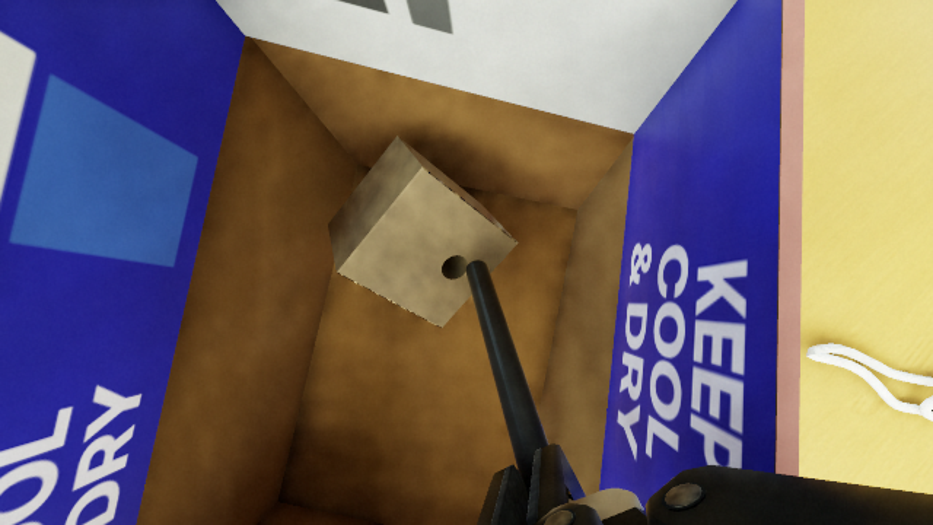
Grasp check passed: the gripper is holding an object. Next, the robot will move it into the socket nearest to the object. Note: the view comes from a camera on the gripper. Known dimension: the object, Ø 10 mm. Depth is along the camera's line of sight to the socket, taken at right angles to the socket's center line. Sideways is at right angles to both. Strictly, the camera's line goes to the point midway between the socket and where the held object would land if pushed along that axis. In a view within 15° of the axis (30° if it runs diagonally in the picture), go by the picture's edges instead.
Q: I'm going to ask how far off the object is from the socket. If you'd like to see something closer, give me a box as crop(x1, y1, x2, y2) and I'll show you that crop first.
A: crop(400, 170, 550, 320)
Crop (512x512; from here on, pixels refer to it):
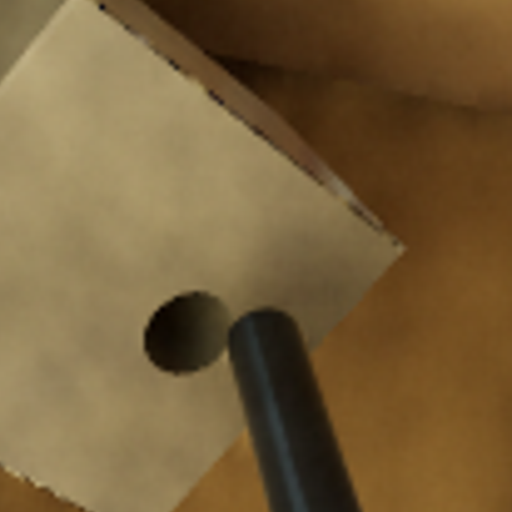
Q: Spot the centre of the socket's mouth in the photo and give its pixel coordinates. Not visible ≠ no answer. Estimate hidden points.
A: (189, 333)
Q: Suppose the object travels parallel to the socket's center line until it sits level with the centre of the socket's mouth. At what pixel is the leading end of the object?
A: (240, 301)
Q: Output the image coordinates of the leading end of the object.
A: (260, 330)
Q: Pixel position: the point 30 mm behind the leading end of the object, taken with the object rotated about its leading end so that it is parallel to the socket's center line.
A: (354, 462)
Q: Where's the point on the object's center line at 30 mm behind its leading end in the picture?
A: (306, 484)
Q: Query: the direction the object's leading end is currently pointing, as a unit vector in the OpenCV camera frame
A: [-0.16, -0.57, 0.81]
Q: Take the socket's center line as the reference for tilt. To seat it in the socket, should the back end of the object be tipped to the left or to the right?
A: right
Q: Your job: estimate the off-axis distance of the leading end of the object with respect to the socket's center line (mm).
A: 8 mm
